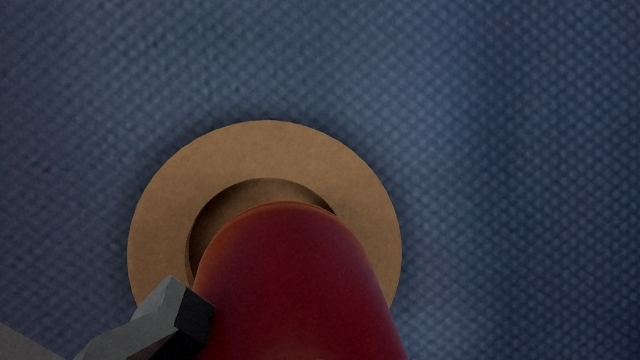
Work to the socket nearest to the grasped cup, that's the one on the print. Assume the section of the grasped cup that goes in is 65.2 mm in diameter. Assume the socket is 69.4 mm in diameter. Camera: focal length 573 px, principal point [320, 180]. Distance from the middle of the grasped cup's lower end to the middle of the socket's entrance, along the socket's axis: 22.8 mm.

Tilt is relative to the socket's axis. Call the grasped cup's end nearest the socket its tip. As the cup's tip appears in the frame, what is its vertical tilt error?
Tip tilted up
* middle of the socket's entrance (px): [267, 258]
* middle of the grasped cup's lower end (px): [284, 270]
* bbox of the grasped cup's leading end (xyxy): [204, 198, 362, 336]
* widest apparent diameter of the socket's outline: 164 px
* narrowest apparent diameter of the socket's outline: 158 px
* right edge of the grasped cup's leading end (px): [362, 268]
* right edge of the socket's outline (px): [348, 256]
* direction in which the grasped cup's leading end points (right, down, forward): [-0.09, -0.37, 0.93]
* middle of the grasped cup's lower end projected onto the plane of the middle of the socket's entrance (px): [283, 256]
